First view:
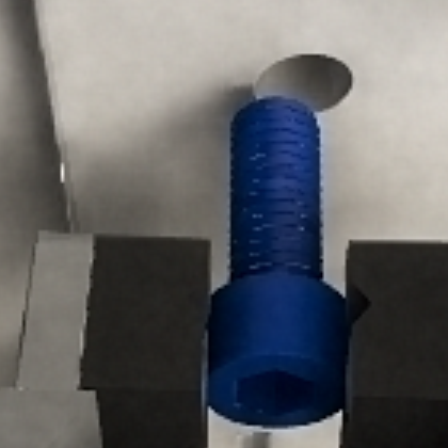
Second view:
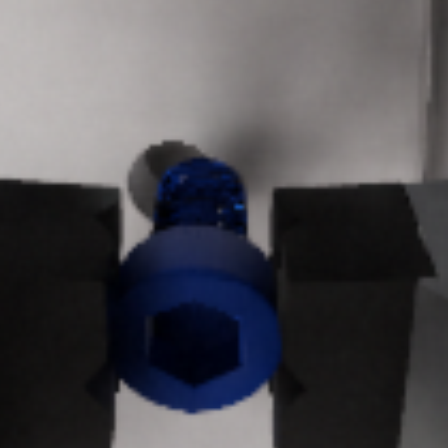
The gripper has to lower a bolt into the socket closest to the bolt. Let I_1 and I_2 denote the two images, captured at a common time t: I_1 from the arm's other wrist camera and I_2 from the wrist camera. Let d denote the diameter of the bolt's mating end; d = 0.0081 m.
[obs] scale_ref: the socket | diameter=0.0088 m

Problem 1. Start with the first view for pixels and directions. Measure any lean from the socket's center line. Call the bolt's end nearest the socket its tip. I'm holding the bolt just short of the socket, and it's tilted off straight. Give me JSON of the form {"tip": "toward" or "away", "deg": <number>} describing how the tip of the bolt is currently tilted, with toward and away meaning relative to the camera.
{"tip": "away", "deg": 2}
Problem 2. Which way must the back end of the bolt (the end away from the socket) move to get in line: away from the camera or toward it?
Away from the camera
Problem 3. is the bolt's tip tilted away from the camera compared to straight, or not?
yes
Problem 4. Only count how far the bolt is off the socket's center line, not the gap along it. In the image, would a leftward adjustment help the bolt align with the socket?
No
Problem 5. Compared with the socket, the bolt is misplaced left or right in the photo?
Left
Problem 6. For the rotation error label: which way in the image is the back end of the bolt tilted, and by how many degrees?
Left, 6°
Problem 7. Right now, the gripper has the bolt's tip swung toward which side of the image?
Right
